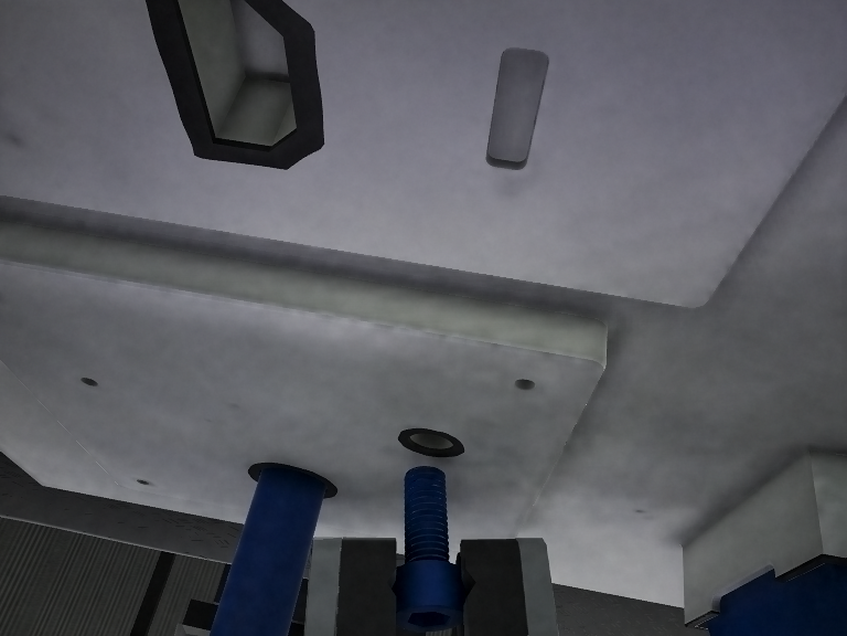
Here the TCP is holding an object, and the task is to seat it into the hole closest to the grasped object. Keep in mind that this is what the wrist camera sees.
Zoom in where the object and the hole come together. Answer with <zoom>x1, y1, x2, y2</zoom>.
<zoom>260, 370, 520, 630</zoom>
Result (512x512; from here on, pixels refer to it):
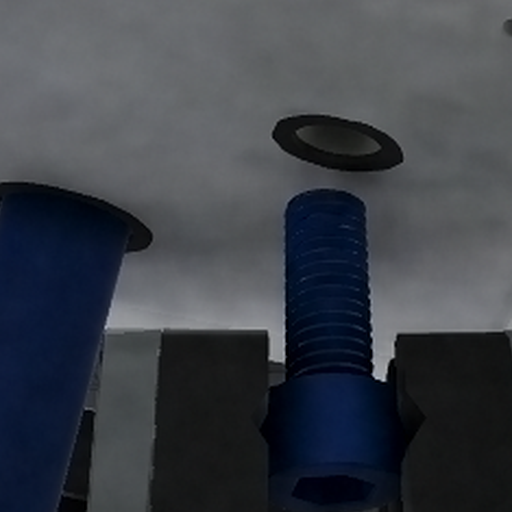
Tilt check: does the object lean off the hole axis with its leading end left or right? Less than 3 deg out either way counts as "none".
Left
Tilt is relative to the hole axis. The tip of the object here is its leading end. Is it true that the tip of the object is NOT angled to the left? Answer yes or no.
no
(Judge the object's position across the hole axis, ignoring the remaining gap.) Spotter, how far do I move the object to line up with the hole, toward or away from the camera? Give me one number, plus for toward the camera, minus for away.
+7.7 mm
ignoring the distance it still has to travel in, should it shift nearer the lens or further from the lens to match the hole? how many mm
nearer the lens, 7.7 mm
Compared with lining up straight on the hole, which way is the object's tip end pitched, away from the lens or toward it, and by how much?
Away from the lens, 10.5°
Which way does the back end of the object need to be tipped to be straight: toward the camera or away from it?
The back end needs to be tipped away from the camera.
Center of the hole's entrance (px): [337, 144]
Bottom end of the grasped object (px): [325, 207]
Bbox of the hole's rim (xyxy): [292, 124, 381, 163]
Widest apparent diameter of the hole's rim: 90 px
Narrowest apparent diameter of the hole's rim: 36 px
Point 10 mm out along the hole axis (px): [319, 242]
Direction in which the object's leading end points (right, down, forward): [-0.02, -0.73, 0.68]
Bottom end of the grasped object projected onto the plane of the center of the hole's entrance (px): [331, 174]
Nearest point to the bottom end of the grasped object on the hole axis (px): [330, 179]
